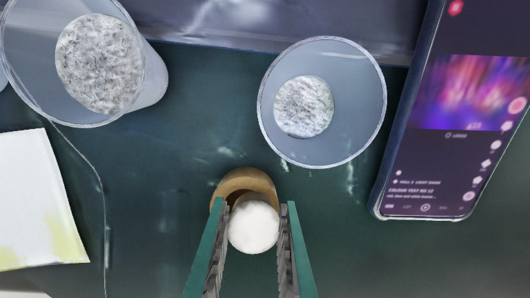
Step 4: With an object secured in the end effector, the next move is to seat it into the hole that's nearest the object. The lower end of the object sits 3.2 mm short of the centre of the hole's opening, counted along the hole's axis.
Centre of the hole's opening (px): (244, 209)
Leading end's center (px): (253, 211)
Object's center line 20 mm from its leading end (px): (253, 226)
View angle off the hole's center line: 27 degrees
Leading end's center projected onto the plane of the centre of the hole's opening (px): (253, 209)

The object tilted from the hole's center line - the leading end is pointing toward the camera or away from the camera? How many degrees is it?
Away, 4 degrees

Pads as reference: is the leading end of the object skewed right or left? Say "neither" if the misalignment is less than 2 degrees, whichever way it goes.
neither
